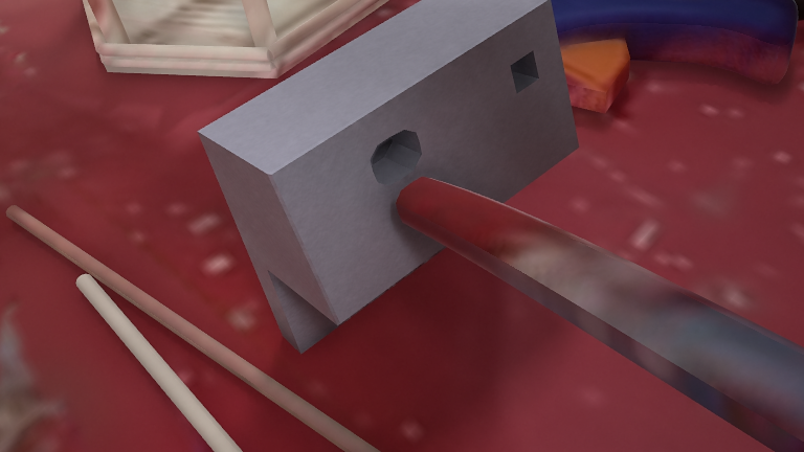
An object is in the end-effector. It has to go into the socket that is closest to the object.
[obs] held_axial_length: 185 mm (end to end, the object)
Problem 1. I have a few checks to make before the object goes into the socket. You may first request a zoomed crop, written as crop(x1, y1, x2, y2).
crop(330, 20, 590, 280)
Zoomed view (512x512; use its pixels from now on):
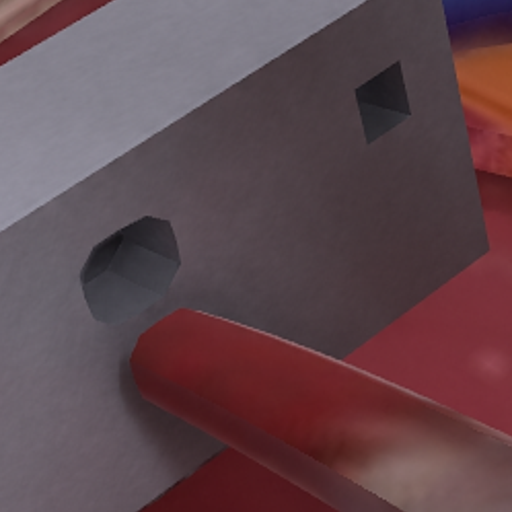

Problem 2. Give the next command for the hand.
Shift the object 5.5 mm toward the top of the picture and 4.1 mm to the near side. Then push it straight in.
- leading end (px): (170, 353)
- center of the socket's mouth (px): (131, 270)
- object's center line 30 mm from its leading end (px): (386, 463)
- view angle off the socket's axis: 39°
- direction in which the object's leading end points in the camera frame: [-0.58, -0.33, 0.75]

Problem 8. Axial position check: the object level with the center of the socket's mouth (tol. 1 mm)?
no
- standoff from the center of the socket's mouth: 5.7 mm
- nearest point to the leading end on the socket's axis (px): (166, 286)
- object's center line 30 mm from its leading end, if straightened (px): (387, 463)
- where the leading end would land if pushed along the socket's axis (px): (136, 335)
